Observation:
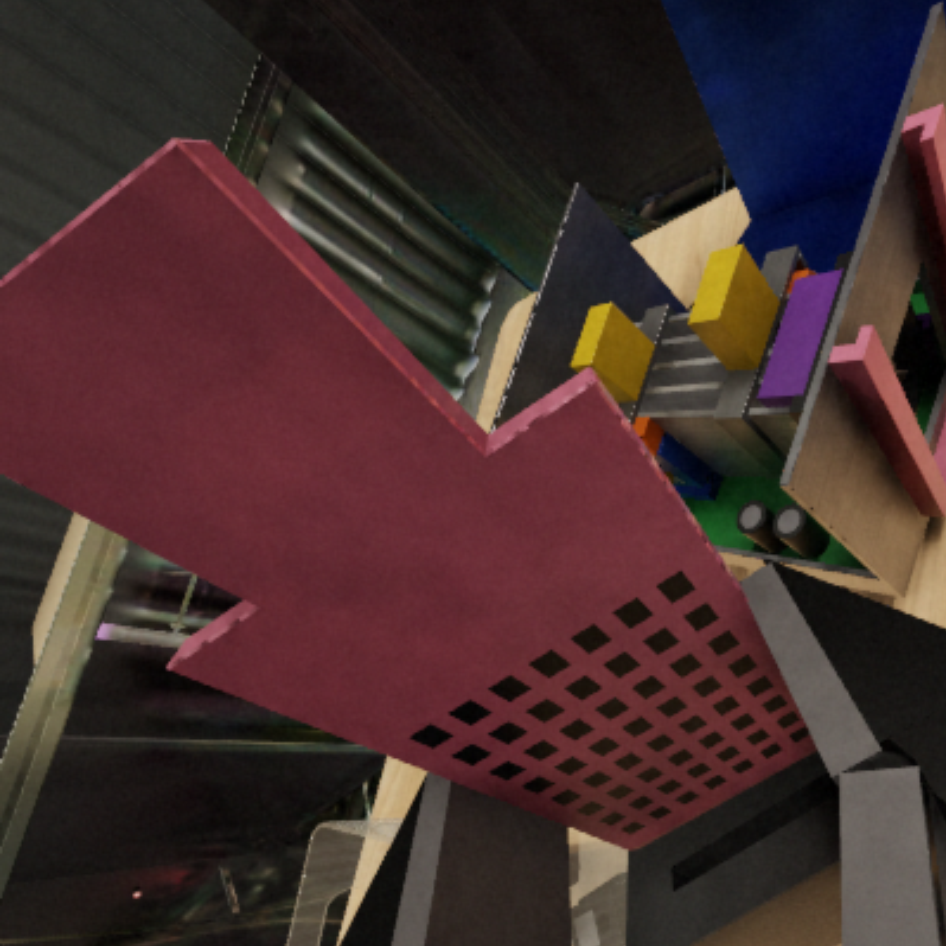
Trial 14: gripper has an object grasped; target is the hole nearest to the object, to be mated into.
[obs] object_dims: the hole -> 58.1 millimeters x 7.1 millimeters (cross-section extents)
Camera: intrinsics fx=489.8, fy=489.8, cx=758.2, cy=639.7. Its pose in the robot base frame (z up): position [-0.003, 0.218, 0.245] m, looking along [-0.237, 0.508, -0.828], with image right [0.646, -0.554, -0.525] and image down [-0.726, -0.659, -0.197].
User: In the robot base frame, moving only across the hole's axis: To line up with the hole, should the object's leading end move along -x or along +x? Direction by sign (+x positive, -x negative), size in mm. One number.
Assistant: -5

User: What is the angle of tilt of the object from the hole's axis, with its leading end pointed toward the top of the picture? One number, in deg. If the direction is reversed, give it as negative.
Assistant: 1

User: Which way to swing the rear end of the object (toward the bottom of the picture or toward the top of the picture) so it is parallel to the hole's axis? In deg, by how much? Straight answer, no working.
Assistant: 1 degree up

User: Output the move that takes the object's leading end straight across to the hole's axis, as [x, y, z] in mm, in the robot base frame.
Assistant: [-4.5, 1.6, 0.4]

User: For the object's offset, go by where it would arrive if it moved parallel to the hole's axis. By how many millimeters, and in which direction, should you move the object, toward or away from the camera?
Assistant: 3 mm away from the camera

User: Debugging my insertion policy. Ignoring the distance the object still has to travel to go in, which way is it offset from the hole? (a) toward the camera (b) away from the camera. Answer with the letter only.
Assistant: a

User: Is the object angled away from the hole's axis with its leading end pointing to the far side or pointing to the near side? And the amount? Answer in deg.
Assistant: 14 degrees to the far side

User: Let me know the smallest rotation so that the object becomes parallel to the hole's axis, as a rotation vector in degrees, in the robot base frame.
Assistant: [-12, -4, 5]
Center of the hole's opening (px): [759, 826]
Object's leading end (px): [734, 788]
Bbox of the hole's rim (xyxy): [671, 758, 860, 892]
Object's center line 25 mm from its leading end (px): [678, 747]
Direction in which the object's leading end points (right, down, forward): [0.41, 0.55, 0.73]
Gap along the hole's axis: 18 mm
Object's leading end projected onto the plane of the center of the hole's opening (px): [775, 820]
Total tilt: 14 degrees
